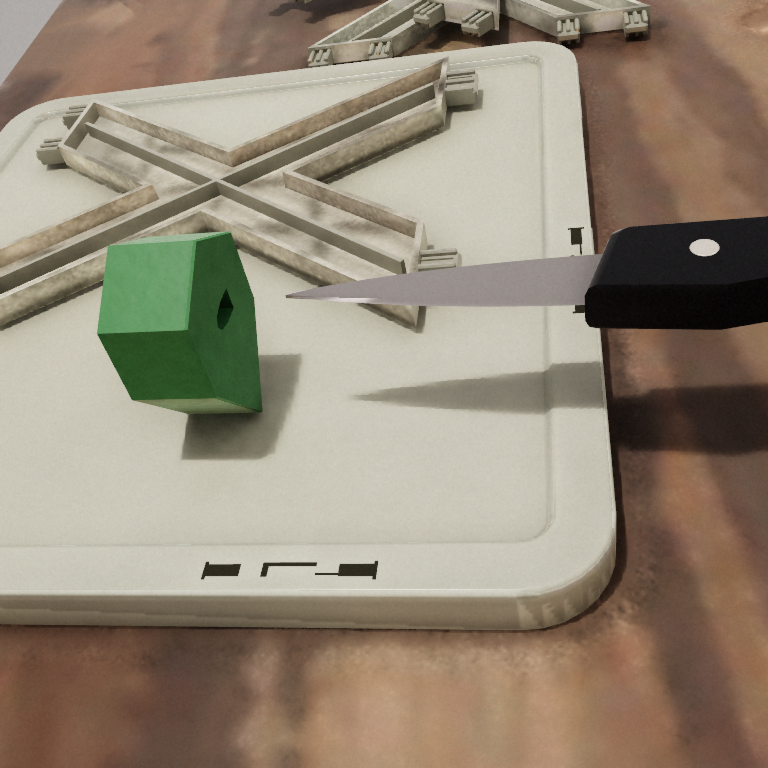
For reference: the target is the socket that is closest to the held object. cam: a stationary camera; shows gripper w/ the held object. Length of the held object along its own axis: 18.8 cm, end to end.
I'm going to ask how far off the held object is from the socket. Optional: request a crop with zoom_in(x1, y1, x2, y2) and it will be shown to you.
zoom_in(150, 160, 460, 470)
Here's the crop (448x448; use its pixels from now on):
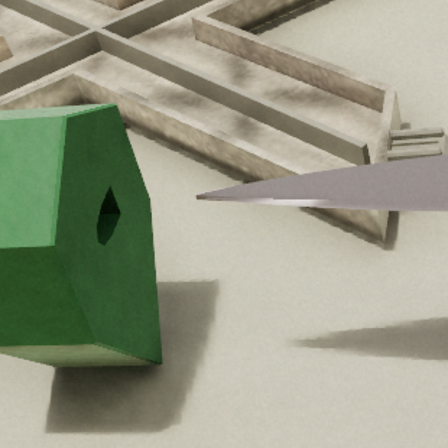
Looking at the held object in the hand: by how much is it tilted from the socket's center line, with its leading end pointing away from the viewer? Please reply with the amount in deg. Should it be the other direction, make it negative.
0.1
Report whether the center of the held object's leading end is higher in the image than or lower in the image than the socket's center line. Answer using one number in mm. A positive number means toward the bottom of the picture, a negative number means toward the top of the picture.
-3.0
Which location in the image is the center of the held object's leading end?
(196, 196)
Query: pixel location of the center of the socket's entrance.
(106, 220)
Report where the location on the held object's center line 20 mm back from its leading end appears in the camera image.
(319, 191)
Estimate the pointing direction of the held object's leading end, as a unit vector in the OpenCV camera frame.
[-0.97, 0.02, 0.23]
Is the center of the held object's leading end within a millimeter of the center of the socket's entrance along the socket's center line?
No
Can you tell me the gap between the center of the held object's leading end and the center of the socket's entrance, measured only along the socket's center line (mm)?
15.4
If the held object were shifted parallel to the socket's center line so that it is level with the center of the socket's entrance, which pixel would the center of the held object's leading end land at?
(104, 201)
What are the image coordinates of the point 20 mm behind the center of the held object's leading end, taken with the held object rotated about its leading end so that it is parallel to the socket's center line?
(319, 190)
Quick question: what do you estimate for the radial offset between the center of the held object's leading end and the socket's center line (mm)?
3.1
